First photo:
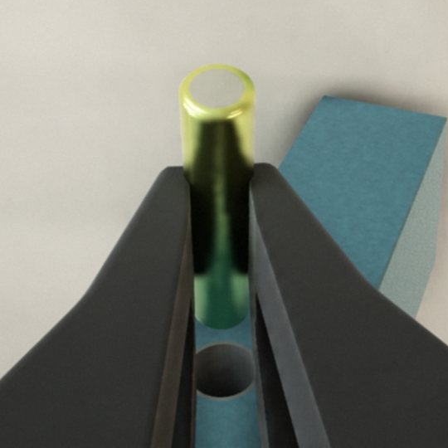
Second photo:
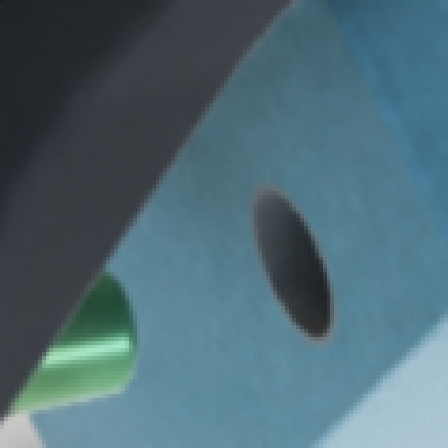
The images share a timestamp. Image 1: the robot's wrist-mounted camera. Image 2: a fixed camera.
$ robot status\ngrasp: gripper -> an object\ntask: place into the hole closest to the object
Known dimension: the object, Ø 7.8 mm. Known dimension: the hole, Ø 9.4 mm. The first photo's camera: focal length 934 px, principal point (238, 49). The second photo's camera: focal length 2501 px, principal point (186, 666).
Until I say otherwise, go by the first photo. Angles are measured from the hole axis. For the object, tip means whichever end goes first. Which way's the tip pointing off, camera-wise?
Away from the camera.
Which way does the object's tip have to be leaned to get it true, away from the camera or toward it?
Toward
